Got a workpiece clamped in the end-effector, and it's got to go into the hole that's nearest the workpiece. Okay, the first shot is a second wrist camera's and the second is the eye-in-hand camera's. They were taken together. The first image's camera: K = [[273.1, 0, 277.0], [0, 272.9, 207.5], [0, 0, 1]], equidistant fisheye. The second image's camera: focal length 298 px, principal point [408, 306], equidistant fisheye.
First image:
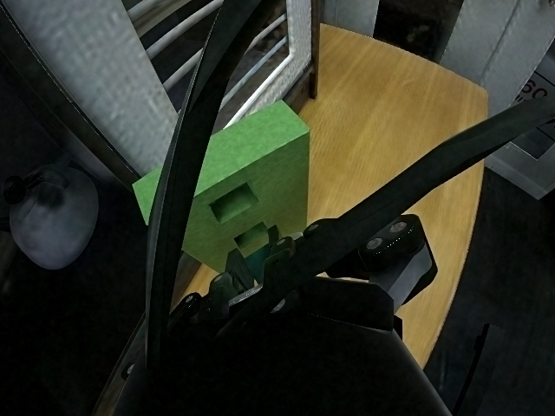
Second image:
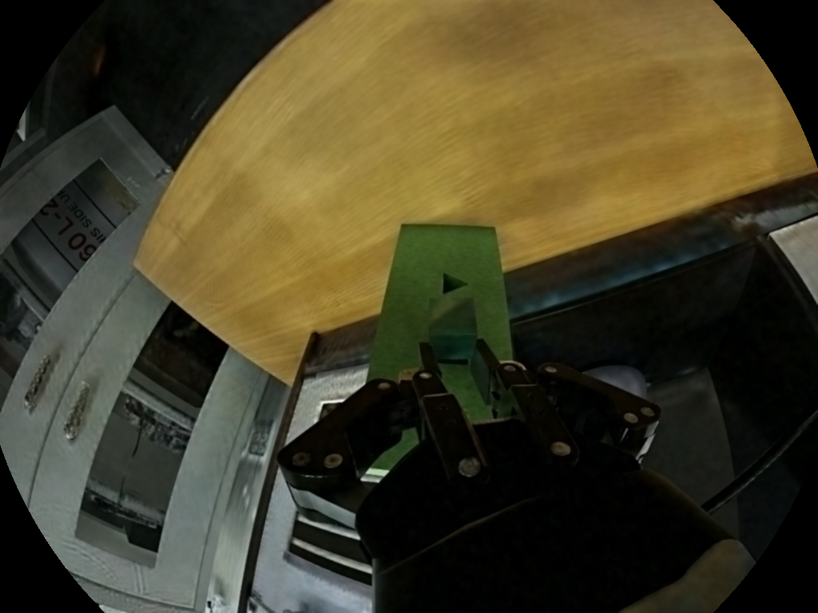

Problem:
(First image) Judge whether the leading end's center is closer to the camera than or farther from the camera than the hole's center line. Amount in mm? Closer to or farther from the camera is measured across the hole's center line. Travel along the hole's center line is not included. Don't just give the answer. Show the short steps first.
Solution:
The first image: leading end at [262, 252], hole at [251, 235]
The second image: leading end at [450, 341], hole at [449, 345]
Let g be the gap along the axis, d the offset away from the first image's camera, and s the offset to the right in the first image
s ≈ -0.1 mm
In the first image it looks 14.2 mm out along the axis: 0.94 g + 0.35 d = 14.2
In the second image it looks 2.6 mm out along the axis: 0.54 g + 0.84 d - 0.04 s = 2.6
Solving: g = 18.3 mm, d = -8.7 mm
Answer: 8.7 mm closer

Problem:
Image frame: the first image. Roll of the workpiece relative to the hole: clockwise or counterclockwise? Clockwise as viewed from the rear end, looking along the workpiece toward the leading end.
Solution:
counterclockwise
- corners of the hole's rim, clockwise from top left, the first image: [231, 239], [265, 219], [269, 231], [240, 249]
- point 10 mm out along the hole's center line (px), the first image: [258, 246]
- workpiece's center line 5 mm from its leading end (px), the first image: [266, 258]
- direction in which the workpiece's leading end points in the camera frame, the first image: [-0.53, -0.76, 0.37]
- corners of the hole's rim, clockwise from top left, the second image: [430, 328], [470, 329], [470, 364], [427, 362]
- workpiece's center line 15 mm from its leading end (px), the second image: [451, 326]
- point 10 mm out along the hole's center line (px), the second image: [450, 337]
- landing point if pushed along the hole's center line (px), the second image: [449, 356]
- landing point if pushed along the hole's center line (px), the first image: [249, 232]
